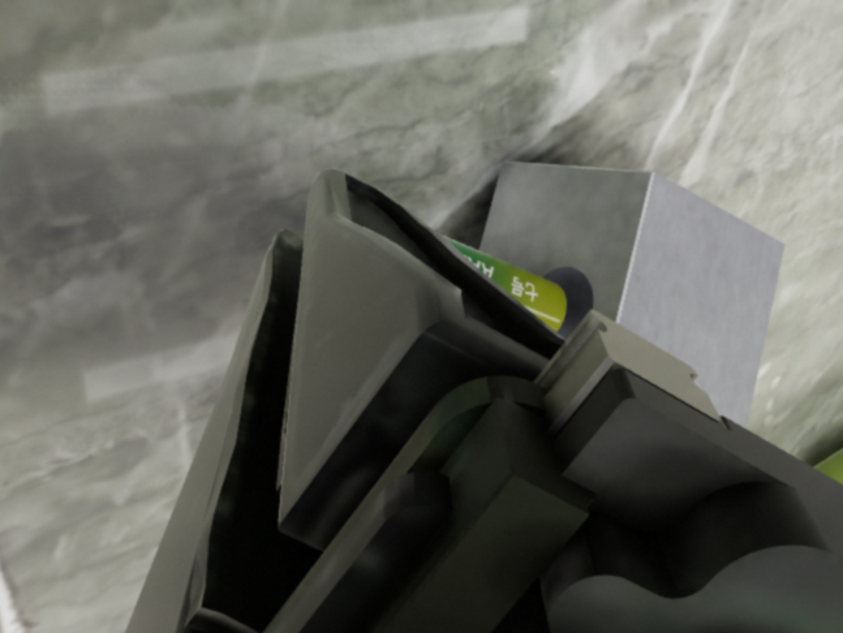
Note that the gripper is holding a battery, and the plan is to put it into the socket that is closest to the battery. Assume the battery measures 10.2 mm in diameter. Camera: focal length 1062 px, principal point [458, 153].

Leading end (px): [546, 312]
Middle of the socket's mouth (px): [560, 306]
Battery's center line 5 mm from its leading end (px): [524, 304]
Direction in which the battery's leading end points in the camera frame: [0.76, 0.37, 0.54]
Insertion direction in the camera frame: [0.67, 0.32, 0.67]
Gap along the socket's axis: 2.7 mm
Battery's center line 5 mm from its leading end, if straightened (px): [527, 306]
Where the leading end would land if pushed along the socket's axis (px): [556, 316]

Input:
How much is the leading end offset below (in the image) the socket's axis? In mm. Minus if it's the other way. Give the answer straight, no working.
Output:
1.8

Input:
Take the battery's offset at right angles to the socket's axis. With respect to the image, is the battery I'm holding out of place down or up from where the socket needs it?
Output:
down

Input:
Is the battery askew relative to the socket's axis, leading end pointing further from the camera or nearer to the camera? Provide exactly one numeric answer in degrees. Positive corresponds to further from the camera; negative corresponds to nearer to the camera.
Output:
-9

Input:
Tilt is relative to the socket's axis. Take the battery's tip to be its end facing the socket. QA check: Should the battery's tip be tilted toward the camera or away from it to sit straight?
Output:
The tip should be tilted 9° away from the camera.
